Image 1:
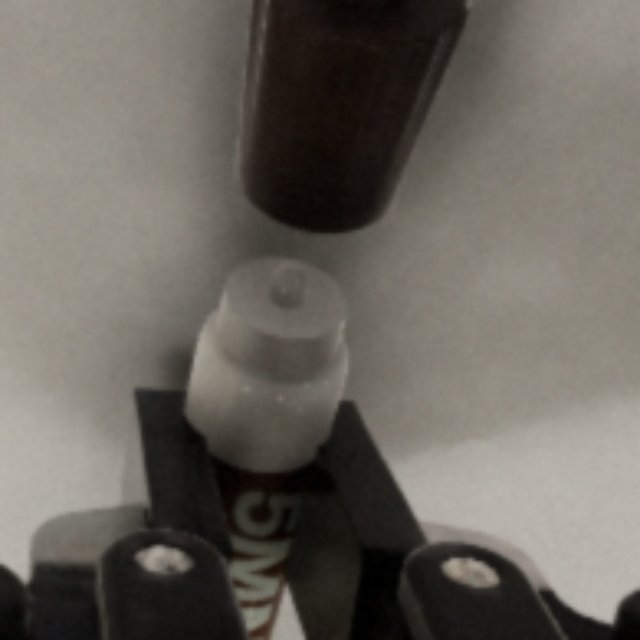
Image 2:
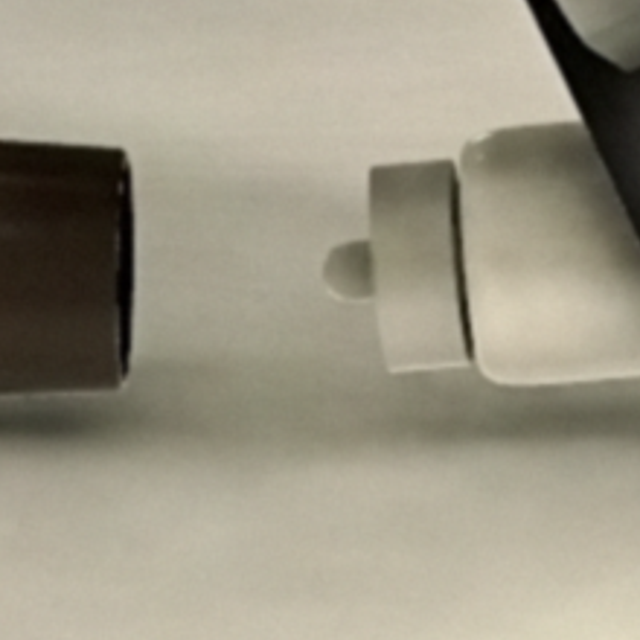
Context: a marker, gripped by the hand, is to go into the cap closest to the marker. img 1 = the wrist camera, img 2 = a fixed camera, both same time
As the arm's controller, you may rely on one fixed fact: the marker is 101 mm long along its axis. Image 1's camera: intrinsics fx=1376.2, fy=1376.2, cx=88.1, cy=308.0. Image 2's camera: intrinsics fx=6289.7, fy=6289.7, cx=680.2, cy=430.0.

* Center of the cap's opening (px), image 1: (314, 179)
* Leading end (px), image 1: (293, 268)
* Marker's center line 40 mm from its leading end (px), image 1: (233, 516)
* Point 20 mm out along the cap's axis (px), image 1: (281, 315)
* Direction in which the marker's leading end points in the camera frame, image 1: [0.09, -0.75, -0.65]
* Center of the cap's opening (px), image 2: (125, 270)
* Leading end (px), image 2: (321, 274)
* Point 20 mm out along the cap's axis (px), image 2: (433, 275)
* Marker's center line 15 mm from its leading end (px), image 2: (551, 253)
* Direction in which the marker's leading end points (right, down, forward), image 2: [-1.00, 0.09, 0.04]
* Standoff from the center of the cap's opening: 12.7 mm
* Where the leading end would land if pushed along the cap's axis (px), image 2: (125, 271)
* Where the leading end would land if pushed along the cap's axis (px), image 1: (315, 179)

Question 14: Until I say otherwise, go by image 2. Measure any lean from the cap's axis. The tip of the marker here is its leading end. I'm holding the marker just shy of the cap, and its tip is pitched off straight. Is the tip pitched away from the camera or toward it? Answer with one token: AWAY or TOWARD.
AWAY

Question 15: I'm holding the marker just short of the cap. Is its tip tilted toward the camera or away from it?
Away from the camera.

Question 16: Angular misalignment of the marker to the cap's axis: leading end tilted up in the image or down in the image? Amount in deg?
Down, 5.9°

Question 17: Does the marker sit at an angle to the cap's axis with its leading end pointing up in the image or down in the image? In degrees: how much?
Down, 5.9°

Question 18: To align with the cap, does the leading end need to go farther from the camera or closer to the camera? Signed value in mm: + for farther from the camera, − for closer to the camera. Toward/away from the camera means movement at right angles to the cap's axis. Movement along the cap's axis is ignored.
0.0

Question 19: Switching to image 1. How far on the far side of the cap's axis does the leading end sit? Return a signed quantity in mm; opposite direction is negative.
0.0
